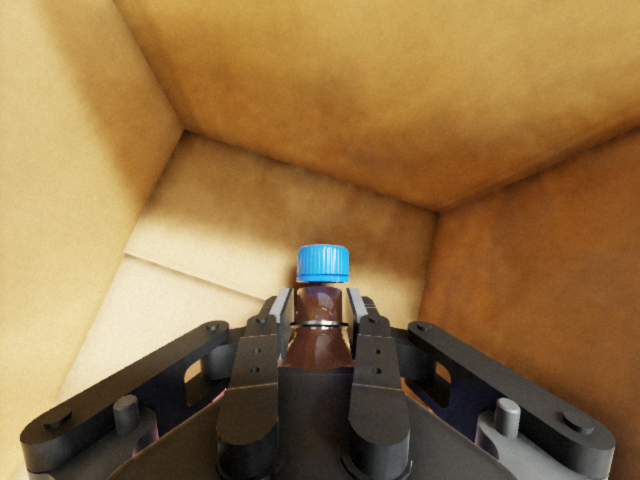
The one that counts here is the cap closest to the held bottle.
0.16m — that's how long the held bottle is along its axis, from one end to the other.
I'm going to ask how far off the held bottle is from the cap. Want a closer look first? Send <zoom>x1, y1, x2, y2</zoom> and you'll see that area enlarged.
<zoom>250, 250, 380, 380</zoom>
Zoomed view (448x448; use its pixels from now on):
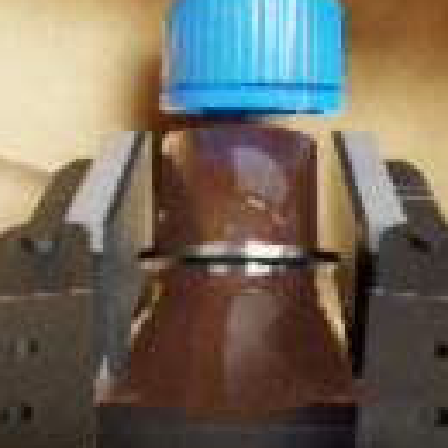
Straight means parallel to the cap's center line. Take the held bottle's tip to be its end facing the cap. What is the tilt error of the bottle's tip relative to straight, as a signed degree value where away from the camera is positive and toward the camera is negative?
+12°
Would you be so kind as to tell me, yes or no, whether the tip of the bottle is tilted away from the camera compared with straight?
Yes
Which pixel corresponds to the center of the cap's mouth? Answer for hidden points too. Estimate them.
[250, 110]
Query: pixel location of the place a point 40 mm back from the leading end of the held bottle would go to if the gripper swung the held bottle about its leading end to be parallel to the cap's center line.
[236, 401]
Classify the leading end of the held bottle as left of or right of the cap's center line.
left
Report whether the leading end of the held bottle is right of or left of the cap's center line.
left
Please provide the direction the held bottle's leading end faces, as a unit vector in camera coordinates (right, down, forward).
[0.01, -0.92, 0.40]
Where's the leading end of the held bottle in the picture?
[240, 142]
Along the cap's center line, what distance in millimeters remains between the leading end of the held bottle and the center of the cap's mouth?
5.2 mm
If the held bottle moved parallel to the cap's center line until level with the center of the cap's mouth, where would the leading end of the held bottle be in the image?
[240, 110]
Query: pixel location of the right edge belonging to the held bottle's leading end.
[316, 143]
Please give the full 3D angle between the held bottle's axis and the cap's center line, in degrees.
12°
